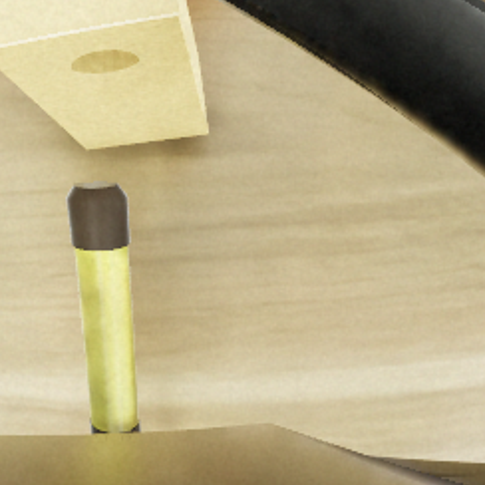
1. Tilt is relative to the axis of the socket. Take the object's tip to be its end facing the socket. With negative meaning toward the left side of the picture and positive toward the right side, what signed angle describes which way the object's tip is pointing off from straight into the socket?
+2°

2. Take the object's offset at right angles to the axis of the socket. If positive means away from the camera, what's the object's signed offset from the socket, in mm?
+2.7 mm

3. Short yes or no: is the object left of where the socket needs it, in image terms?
Yes

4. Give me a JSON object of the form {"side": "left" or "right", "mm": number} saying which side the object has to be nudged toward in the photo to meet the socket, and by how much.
{"side": "right", "mm": 4.2}

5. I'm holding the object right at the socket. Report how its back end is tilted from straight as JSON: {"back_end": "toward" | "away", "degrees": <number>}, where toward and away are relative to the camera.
{"back_end": "away", "degrees": 22}

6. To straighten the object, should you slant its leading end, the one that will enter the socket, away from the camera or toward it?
away
